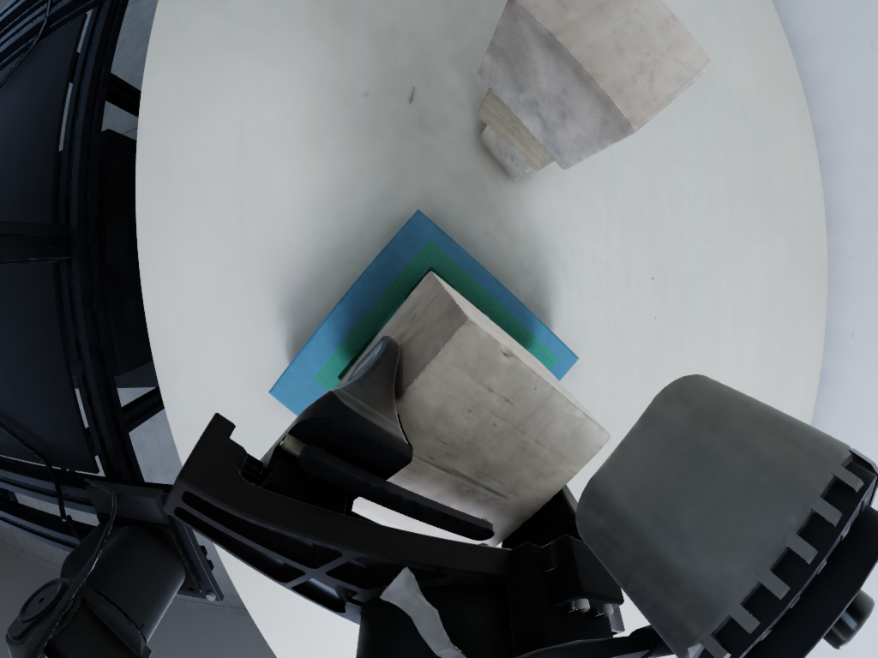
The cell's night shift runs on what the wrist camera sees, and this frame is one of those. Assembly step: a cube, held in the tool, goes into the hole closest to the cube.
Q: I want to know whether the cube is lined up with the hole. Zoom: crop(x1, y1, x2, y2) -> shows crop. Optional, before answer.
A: crop(300, 210, 660, 570)
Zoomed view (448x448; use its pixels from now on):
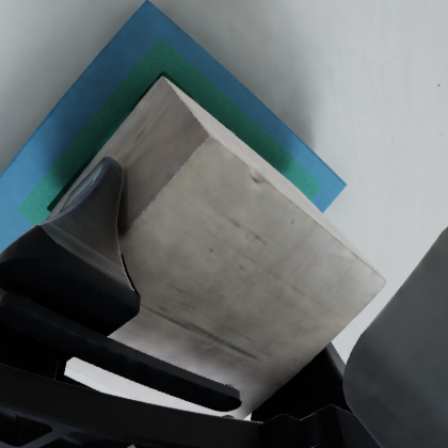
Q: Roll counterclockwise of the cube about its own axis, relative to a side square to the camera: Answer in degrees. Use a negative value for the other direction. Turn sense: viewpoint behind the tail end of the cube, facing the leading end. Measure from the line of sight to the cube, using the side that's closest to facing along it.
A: 30
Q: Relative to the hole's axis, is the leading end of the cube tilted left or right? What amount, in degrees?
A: Left, 1°
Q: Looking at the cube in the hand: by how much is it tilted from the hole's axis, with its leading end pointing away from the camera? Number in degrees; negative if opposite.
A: -10
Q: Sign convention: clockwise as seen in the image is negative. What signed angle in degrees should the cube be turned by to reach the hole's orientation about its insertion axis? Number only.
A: -2
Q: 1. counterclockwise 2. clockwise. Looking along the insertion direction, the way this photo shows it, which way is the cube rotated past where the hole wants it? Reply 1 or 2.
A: 1
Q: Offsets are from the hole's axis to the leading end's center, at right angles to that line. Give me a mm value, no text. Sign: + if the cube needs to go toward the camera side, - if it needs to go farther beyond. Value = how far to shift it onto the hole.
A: -1
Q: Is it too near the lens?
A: Yes
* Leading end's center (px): (173, 203)
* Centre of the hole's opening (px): (173, 199)
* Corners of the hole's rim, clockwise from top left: (163, 70), (295, 188), (181, 311), (45, 208)
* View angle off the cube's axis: 27°
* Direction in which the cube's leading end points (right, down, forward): [-0.16, -0.32, 0.93]
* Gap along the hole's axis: 10 mm
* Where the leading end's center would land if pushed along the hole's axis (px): (171, 197)
